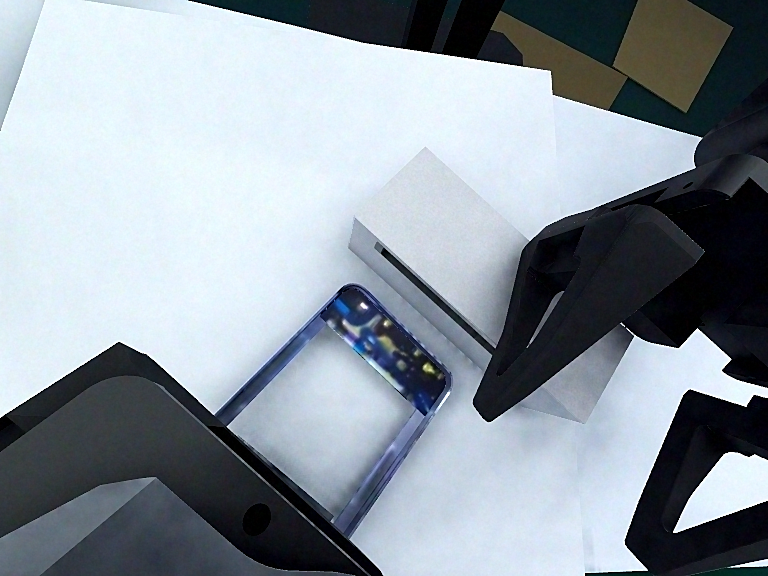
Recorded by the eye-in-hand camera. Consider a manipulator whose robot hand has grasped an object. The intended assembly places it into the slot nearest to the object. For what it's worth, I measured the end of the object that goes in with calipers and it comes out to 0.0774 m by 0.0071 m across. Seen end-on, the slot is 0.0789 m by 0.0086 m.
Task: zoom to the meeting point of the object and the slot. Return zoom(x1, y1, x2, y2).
zoom(160, 100, 530, 470)
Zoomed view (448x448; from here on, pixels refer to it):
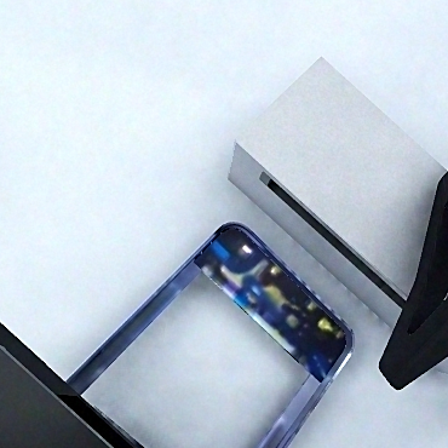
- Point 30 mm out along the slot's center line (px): [295, 311]
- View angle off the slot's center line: 69 degrees
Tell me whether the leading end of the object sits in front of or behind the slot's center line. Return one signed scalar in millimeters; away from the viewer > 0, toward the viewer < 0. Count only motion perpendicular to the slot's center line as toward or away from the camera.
21
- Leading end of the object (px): [296, 277]
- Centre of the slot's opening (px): [344, 251]
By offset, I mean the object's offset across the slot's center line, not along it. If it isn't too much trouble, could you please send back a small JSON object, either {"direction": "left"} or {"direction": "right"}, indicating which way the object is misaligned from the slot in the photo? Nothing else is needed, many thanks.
{"direction": "left"}
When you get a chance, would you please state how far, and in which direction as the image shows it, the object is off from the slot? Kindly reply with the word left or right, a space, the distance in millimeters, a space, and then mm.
left 8 mm
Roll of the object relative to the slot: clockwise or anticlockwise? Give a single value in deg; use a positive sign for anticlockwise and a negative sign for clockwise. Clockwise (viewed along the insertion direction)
-5
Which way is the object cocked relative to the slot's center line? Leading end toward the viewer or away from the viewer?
Away
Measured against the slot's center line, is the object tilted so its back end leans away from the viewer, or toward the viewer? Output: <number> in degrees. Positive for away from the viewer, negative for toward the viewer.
-5
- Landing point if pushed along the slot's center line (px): [318, 251]
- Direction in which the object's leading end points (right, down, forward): [0.64, -0.68, 0.36]
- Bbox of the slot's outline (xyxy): [266, 178, 427, 320]
